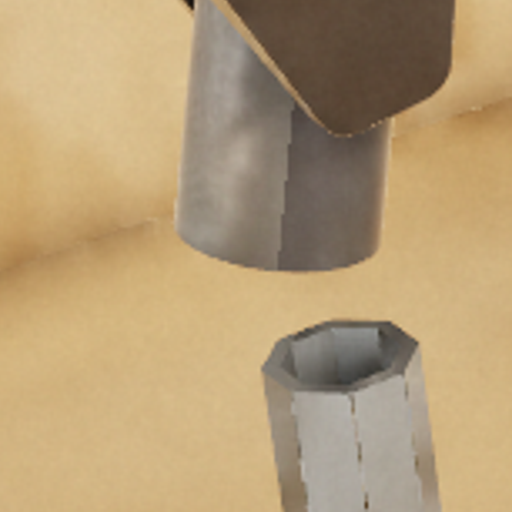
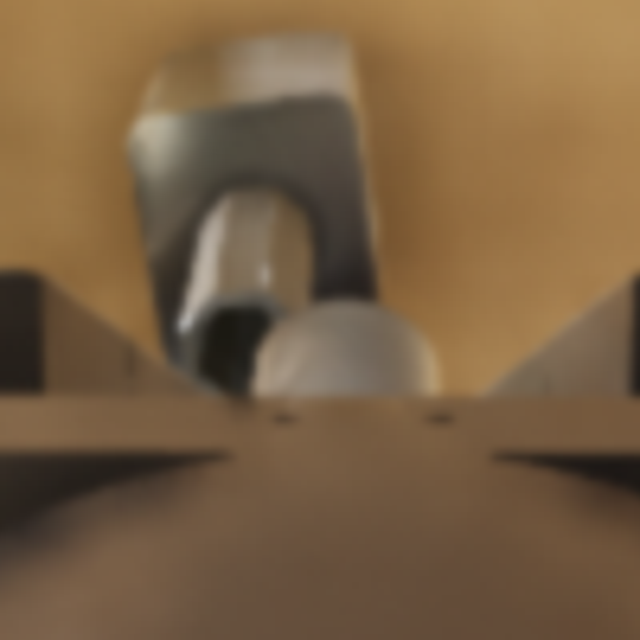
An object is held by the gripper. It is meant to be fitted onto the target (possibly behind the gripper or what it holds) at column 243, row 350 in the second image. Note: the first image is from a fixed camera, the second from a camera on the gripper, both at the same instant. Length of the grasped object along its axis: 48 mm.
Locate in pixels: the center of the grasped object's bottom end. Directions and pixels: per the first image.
(277, 231)

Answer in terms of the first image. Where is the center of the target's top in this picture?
(340, 355)

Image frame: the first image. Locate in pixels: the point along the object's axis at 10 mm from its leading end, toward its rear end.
(288, 117)

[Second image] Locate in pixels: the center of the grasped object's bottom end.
(346, 377)

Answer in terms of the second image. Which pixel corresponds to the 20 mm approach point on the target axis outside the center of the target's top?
(234, 425)

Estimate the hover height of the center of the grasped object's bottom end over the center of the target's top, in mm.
7 mm

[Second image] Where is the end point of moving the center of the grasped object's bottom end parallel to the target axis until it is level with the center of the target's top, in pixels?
(345, 351)

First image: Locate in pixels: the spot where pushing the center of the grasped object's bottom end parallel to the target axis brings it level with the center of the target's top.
(289, 309)

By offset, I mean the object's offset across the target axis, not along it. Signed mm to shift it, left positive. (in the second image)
10 mm

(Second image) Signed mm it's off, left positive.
-10 mm

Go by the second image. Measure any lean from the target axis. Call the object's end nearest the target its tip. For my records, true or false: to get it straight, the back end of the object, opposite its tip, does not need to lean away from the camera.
True

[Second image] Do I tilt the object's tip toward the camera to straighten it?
No.
